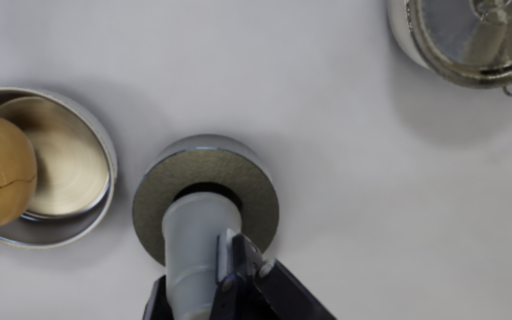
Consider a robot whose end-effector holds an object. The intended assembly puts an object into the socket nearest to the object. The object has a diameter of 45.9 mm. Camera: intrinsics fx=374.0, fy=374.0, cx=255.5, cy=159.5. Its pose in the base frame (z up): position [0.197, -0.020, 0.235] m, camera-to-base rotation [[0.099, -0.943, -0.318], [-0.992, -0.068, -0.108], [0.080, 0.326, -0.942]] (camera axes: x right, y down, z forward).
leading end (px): (202, 222)
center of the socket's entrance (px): (207, 217)
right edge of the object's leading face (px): (240, 222)
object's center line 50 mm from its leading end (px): (207, 289)
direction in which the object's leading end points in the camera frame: [-0.17, -0.50, 0.85]
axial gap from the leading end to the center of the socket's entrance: 6.9 mm
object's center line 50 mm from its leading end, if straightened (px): (196, 274)
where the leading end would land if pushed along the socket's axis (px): (202, 217)
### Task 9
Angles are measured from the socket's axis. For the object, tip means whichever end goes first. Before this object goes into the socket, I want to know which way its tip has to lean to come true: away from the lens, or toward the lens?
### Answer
Away from the lens
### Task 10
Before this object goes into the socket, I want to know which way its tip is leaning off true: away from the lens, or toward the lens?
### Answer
Toward the lens
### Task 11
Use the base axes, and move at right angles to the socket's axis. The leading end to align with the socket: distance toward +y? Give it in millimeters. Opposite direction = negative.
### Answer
-2.5
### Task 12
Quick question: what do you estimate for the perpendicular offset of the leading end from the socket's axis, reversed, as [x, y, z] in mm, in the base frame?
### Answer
[0.2, -2.5, 0.0]
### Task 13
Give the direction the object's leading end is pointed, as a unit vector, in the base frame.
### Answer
[0.19, 0.11, -0.98]
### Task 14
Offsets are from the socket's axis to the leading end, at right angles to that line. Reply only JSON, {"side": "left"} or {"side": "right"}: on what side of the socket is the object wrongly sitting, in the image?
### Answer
{"side": "left"}
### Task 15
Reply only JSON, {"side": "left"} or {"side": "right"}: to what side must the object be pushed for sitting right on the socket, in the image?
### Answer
{"side": "right"}
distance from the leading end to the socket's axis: 2.6 mm
